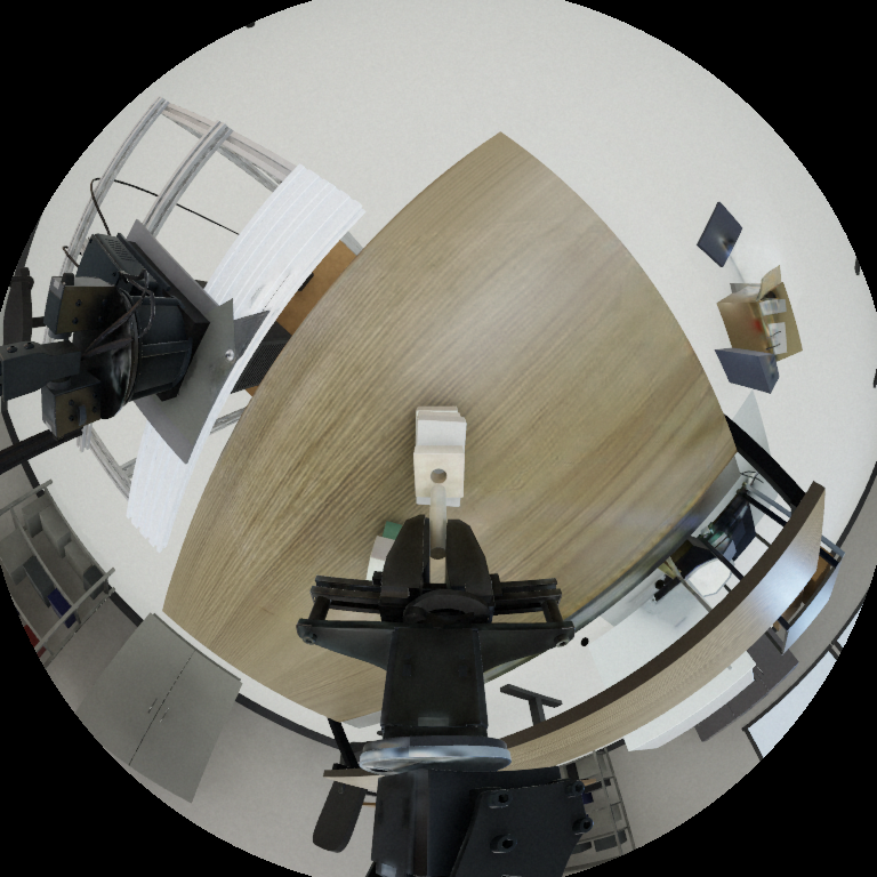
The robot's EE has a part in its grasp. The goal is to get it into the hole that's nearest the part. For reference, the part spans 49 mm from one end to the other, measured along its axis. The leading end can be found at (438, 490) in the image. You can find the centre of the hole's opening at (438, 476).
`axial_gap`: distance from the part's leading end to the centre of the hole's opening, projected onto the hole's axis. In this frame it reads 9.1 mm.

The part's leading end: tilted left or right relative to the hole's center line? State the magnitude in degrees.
0 degrees
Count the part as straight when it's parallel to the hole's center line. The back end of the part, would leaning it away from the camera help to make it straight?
No
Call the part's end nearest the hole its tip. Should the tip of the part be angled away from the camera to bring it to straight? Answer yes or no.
yes
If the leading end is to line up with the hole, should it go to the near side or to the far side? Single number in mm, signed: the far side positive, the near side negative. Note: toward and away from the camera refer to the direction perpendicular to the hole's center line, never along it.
-5
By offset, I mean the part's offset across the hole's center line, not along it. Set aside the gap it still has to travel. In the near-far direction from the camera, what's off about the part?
It's too far from the camera.
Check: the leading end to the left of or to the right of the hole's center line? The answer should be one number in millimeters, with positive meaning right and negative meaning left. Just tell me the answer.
0
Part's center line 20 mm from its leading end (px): (438, 513)
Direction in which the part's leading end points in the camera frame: [0.00, -0.46, 0.89]
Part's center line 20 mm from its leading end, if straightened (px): (438, 507)
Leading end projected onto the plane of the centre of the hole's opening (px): (438, 483)
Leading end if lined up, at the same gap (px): (438, 482)
